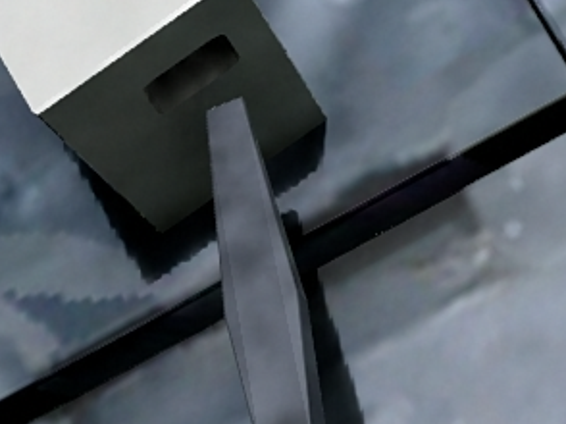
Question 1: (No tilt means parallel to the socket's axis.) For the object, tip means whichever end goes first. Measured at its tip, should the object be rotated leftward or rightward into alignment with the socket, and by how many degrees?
Leftward, 17°

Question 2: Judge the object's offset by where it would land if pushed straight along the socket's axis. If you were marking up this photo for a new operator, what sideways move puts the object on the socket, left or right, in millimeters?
Left, 1.4 mm

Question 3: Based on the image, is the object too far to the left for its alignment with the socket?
No

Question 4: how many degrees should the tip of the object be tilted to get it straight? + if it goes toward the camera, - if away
+9°

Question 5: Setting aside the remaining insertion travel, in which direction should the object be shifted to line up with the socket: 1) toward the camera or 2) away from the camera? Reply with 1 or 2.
1
